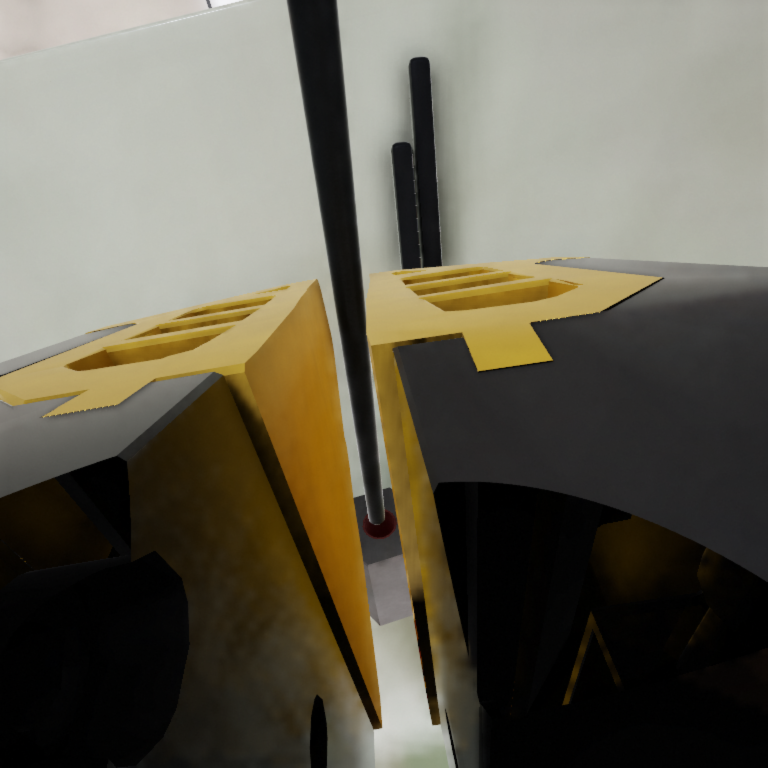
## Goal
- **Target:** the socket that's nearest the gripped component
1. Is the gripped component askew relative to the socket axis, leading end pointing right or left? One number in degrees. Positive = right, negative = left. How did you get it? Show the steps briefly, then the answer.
Leading end at (377, 520)
50 mm back along its center line: (358, 371)
If it were straight, that would be at (355, 385)
The difference has a component of 4.9 px right
At about 4.94 px/mm, that's 4.9 / 4.94 = 1.0 mm
Its rear end leans asin(1.0 / 50) = 1° that way, so its leading end points left
Answer: -1
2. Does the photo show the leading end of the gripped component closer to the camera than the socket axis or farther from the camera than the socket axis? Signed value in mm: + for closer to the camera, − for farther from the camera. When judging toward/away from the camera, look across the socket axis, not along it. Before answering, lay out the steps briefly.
Leading end at (377, 520), socket at (379, 523)
Gap along the axis ≈ 10.2 mm
Pushed straight in, it lands at (380, 539)
Its miss has a component of 16.0 px closer to the camera
Scale that way ≈ 3.13 px/mm
Offset = 16.0 / 3.13 = 5.1 mm
Answer: +5.1
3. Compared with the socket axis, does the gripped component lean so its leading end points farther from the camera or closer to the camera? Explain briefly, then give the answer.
Leading end at (377, 520)
50 mm back along its center line: (358, 371)
If it were straight, that would be at (355, 385)
The difference has a component of 13.5 px farther from the camera
At about 3.28 px/mm, that's 13.5 / 3.28 = 4.1 mm
Its rear end leans asin(4.1 / 50) = 5° that way, so its leading end points closer to the camera
Answer: closer
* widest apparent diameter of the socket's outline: 31 px
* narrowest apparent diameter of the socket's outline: 27 px
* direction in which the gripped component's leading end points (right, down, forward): [0.07, 0.79, 0.61]
